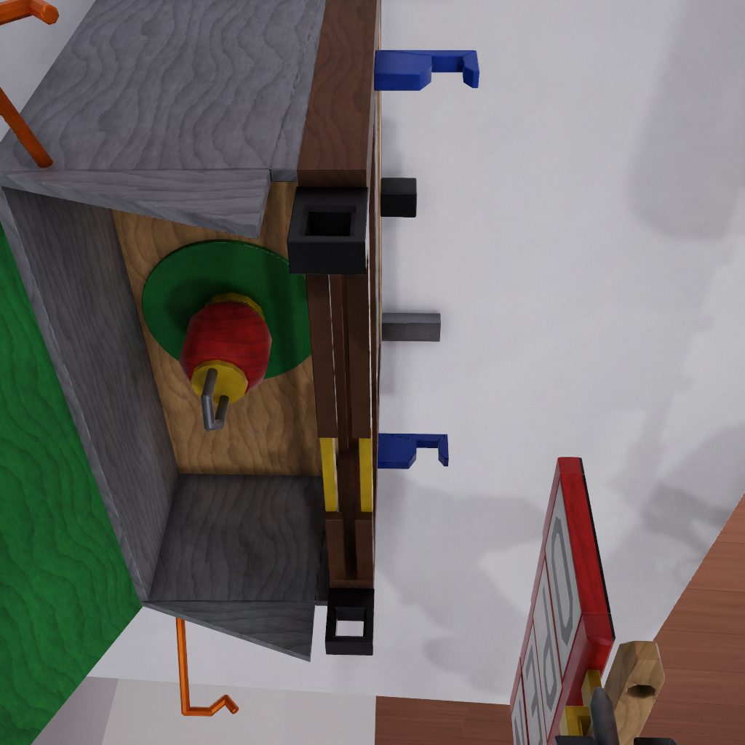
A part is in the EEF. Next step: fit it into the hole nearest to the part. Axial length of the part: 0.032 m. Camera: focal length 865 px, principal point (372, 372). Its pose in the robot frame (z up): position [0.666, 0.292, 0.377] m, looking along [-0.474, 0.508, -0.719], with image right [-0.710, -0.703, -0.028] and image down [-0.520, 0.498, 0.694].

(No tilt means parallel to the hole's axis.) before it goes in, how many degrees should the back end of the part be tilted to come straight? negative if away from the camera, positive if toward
+4°
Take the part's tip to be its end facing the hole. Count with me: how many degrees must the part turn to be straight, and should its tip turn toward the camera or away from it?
4 degrees, away from the camera.
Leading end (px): (598, 687)
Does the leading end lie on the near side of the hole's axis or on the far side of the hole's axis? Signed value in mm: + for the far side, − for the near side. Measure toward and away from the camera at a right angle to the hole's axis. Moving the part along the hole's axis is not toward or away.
-7.3
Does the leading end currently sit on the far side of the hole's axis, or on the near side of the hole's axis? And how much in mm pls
Near side, 7.3 mm
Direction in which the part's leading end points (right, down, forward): [0.02, -0.74, 0.67]
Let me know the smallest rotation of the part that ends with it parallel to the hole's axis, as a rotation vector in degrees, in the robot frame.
[3, 3, 0]
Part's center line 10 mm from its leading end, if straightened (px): (605, 731)
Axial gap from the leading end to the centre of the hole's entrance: 1.6 mm
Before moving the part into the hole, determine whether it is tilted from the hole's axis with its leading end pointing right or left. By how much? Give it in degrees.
Right, 1°
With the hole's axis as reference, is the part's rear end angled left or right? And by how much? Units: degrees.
Left, 1°
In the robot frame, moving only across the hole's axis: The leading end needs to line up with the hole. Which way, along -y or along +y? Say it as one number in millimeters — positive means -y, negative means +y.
4.5
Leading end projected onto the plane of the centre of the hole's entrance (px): (597, 681)
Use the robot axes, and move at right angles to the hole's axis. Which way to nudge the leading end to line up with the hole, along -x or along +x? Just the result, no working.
-x
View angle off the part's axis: 68°
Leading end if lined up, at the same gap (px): (641, 698)
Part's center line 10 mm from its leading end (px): (605, 732)
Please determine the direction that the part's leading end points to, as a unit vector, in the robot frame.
[0.05, -0.05, -1.00]
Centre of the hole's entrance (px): (640, 691)
